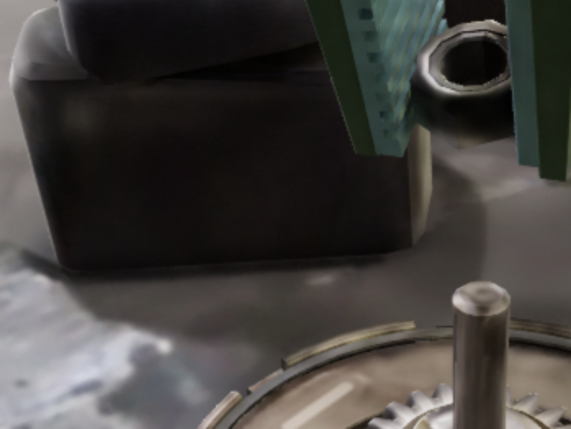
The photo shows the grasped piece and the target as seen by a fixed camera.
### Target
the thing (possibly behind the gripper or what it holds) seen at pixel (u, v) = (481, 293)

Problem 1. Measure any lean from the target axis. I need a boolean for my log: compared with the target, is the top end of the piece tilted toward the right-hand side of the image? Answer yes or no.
no

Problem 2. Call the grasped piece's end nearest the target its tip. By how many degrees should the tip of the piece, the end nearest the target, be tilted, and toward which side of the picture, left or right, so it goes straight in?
4° to the left

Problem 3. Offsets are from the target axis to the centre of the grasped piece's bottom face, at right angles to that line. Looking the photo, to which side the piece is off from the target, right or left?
Left

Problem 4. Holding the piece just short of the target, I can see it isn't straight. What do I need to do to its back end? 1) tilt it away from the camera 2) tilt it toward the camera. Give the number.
1

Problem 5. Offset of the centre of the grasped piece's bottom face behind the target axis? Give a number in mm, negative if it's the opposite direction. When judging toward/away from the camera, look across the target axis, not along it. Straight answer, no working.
+0.3

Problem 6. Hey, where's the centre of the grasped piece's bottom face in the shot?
(477, 101)

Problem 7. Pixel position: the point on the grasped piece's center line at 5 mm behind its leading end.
(474, 77)

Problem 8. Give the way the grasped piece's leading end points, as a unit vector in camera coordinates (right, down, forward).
[0.31, 0.59, 0.74]

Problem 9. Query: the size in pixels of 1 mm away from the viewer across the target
3.7

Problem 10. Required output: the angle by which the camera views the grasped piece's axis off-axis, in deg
44°

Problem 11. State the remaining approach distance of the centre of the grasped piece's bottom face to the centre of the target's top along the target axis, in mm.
35.5 mm

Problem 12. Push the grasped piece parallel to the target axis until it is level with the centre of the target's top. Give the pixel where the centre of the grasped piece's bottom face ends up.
(474, 292)

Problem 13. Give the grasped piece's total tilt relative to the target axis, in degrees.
18°
